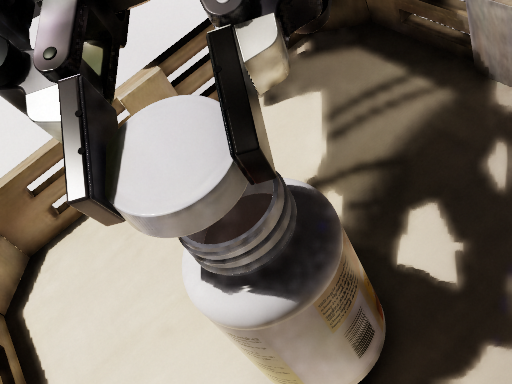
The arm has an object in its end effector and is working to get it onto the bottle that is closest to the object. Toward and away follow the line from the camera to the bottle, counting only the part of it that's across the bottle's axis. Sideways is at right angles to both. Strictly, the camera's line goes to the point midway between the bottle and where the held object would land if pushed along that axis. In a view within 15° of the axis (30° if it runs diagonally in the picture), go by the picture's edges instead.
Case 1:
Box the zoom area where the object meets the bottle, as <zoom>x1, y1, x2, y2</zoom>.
<zoom>70, 20, 310, 260</zoom>
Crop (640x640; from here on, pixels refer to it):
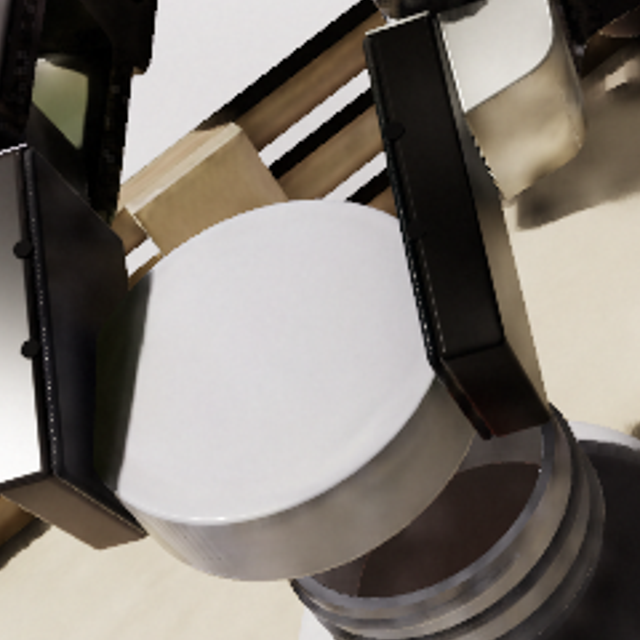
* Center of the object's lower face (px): [303, 414]
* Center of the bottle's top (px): [412, 479]
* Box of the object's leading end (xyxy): [130, 265, 486, 582]
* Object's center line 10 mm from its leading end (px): [264, 358]
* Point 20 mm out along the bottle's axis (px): [330, 364]
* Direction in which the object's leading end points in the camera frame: [0.28, 0.54, 0.80]
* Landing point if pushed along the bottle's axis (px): [370, 502]
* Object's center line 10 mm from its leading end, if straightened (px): [255, 352]
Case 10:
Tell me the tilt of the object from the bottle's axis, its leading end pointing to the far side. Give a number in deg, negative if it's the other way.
8
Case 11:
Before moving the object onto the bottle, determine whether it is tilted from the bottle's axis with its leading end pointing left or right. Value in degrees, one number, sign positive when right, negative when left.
-2
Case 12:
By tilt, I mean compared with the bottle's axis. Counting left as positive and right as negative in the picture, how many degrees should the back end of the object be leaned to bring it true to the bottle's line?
2°
